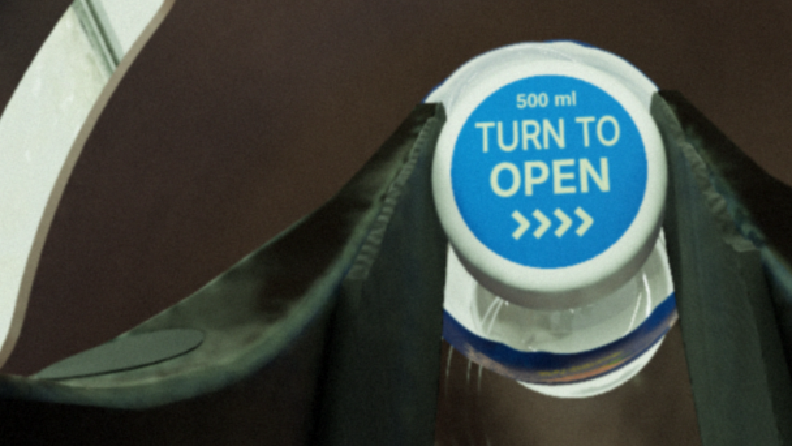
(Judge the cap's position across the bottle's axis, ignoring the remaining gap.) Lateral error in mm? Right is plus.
4 mm

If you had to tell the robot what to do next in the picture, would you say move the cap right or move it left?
I'd say move it left.

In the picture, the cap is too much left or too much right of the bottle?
Too much right

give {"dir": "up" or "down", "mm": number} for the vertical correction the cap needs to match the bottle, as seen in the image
{"dir": "up", "mm": 11}

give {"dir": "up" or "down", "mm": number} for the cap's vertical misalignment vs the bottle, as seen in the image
{"dir": "down", "mm": 11}

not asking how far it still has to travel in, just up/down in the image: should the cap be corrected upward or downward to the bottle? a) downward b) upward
b
